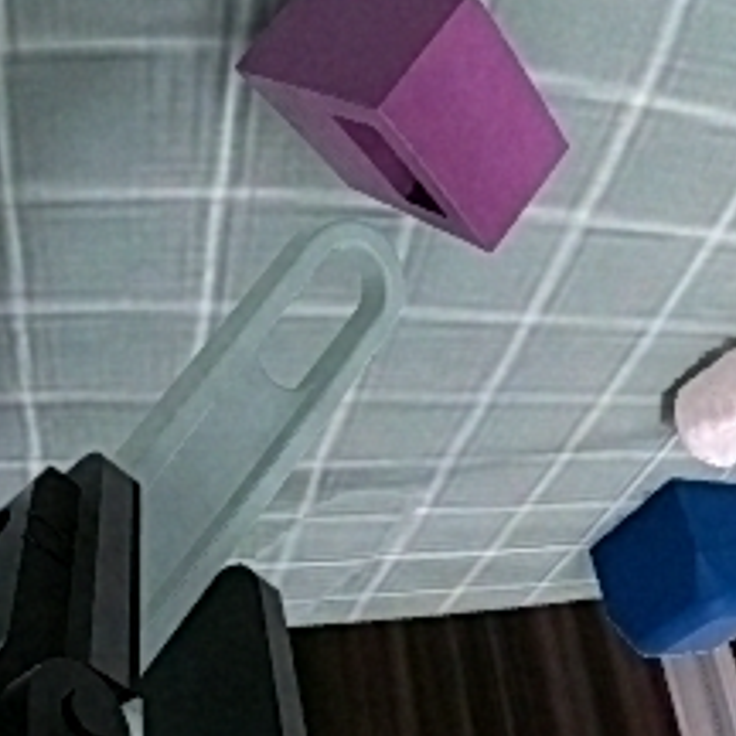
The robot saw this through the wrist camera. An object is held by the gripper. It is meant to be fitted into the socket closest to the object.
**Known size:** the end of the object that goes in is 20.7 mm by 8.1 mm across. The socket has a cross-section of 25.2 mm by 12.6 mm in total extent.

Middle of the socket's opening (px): (390, 166)
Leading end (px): (377, 238)
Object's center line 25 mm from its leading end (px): (283, 362)
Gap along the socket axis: 1.23 cm
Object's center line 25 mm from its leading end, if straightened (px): (279, 364)
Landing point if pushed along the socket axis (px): (423, 179)
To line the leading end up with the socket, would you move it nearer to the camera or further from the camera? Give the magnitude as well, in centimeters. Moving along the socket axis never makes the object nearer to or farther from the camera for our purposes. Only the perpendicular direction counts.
Unclear from this view: probably between 0.20 cm further and 1.20 cm further. I'd look again from closer, or from another side.
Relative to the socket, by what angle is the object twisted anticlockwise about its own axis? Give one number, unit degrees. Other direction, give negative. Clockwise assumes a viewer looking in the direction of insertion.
14.4
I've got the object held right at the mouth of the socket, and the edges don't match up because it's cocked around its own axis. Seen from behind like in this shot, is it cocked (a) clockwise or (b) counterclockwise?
b
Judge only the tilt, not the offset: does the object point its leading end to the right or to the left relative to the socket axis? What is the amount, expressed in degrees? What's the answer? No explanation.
0.6° left
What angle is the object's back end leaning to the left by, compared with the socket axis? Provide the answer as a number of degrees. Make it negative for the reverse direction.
-0.6
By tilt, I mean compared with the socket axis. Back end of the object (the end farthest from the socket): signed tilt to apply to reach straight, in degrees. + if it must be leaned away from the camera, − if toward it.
13.3°
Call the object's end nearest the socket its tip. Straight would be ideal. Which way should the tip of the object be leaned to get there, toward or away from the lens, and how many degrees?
Toward the lens, 13.3°
